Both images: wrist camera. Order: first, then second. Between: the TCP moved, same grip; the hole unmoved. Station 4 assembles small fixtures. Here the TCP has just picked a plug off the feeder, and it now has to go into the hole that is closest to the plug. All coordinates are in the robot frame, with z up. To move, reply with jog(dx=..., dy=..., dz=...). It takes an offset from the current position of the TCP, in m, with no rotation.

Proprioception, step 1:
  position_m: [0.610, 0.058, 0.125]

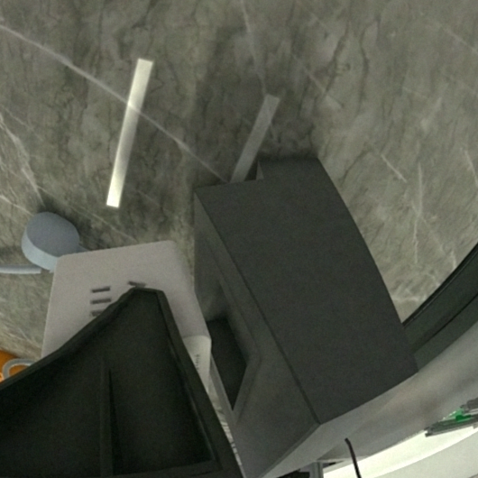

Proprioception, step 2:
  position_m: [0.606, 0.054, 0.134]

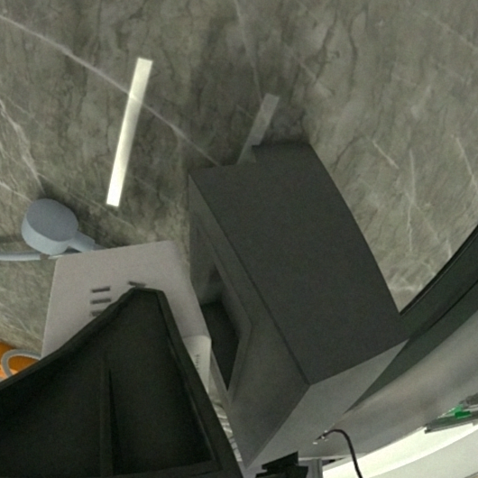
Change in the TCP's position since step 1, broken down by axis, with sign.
[-0.004, -0.004, 0.009]
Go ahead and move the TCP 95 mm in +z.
jog(dx=0.000, dy=0.000, dz=0.095)
